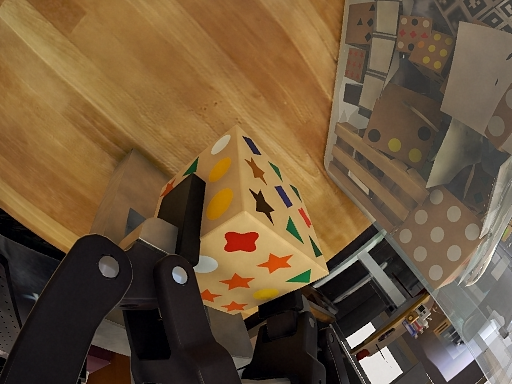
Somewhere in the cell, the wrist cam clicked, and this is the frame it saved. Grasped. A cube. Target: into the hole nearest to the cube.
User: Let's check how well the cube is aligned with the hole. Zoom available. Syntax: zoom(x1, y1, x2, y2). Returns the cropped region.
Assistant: zoom(80, 94, 370, 384)
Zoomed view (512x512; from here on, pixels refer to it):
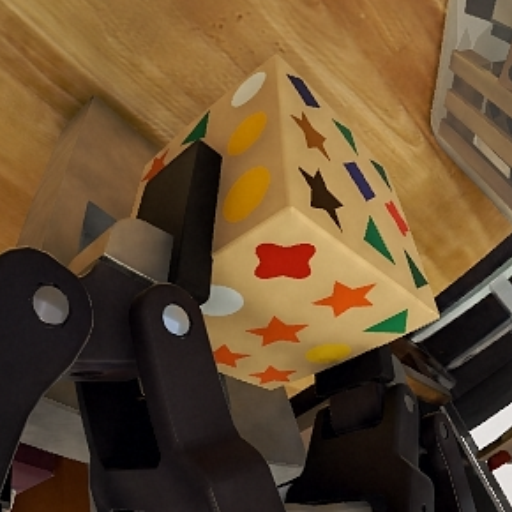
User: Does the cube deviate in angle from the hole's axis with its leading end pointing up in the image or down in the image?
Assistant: Up
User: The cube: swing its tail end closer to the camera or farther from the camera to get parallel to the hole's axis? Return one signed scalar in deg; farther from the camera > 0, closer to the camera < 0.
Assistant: 14
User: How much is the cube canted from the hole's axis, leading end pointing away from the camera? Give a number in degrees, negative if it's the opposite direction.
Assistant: 14
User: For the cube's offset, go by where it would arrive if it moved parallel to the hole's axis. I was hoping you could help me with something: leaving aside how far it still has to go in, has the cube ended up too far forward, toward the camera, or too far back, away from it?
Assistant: forward
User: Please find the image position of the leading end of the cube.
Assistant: x=201, y=280
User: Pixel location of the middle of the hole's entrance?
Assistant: x=153, y=306
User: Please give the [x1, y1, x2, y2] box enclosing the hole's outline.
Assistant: [64, 199, 233, 412]
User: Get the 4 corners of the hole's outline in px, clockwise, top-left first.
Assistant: x=88, y=199, x=206, y=281, x=233, y=412, x=64, y=345
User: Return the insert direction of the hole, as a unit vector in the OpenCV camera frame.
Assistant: [-0.78, 0.62, 0.11]
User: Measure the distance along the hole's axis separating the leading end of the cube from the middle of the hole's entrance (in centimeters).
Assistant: 2.20 cm
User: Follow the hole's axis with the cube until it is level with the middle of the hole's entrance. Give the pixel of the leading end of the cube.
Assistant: x=154, y=316
